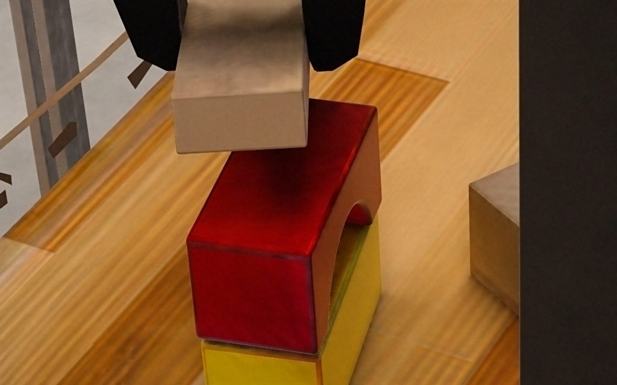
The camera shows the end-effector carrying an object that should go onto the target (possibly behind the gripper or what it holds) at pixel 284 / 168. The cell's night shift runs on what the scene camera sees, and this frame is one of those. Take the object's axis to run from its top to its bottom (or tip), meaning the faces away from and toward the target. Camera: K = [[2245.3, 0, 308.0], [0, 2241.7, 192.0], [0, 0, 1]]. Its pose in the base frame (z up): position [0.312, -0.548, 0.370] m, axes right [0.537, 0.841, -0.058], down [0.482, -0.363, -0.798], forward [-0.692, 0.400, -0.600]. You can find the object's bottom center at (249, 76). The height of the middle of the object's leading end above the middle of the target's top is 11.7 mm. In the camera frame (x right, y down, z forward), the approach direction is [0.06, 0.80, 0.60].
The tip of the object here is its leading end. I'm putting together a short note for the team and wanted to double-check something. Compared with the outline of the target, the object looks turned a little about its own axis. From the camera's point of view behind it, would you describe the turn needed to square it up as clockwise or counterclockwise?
Clockwise
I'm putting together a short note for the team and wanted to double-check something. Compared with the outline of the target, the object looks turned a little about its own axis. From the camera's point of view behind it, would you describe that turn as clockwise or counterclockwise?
Counterclockwise
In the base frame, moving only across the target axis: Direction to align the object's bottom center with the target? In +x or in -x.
+x
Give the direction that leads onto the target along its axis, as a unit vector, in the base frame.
[0.00, 0.00, -1.00]
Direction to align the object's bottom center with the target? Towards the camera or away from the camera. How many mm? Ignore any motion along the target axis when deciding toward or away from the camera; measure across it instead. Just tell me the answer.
22.5 mm towards
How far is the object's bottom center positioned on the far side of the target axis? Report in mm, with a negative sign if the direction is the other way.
22.5
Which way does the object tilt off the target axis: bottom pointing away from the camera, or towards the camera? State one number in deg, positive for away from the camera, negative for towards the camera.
-12.2
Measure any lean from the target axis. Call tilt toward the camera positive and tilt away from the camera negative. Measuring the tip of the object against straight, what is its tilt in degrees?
+12.2°
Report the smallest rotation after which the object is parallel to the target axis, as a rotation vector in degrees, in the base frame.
[6, 11, 0]
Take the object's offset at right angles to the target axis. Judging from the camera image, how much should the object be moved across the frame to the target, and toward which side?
6.4 mm toward the right
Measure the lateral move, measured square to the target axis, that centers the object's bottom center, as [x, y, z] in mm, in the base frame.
[22.8, -5.3, 0.0]
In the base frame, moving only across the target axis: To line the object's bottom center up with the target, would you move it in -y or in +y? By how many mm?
5.3 mm -y
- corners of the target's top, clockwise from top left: (261, 89), (379, 103), (309, 256), (182, 239)
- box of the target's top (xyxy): [182, 89, 379, 256]
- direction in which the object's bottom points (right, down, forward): [0.07, 0.91, 0.42]
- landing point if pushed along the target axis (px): (252, 116)
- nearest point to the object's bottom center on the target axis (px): (281, 128)
